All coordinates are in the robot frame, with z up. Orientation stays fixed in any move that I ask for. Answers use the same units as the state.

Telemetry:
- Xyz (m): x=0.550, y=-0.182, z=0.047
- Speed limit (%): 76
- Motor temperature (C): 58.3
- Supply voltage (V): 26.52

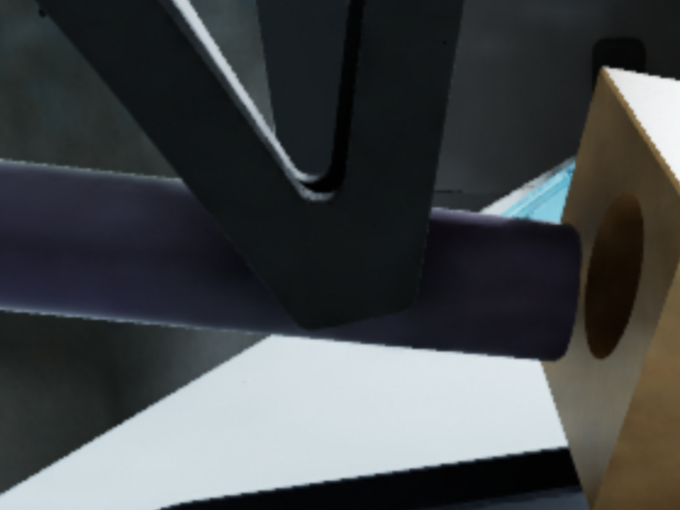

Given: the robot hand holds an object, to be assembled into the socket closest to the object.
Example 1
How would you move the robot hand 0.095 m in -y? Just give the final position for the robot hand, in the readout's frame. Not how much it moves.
x=0.550, y=-0.277, z=0.047

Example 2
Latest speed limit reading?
76%
